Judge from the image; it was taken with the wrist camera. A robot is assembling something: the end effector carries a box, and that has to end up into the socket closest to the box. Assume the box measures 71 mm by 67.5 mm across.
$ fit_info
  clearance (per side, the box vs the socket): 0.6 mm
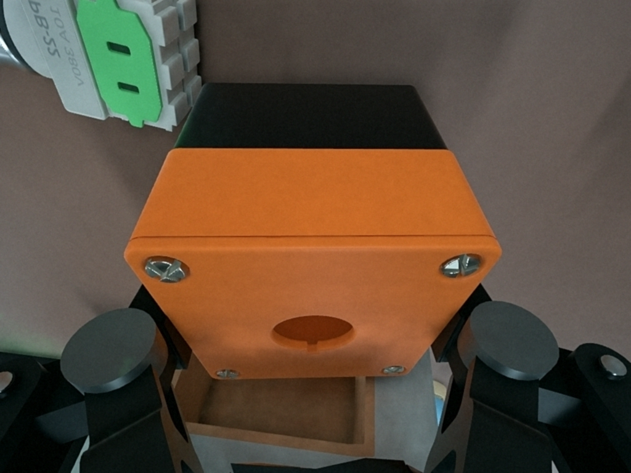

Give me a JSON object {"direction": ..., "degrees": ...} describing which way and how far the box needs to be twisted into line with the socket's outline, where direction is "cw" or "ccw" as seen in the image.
{"direction": "cw", "degrees": 9}
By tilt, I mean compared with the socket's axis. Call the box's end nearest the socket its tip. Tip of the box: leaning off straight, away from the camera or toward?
Away
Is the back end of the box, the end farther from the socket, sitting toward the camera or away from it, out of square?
Toward the camera
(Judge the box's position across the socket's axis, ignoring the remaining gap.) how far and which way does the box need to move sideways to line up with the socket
13.6 mm left
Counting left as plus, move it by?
13.6 mm
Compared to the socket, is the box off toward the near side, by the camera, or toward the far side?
Toward the far side, 13.4 mm.
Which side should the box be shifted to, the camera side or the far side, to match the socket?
The camera side, 13.4 mm.
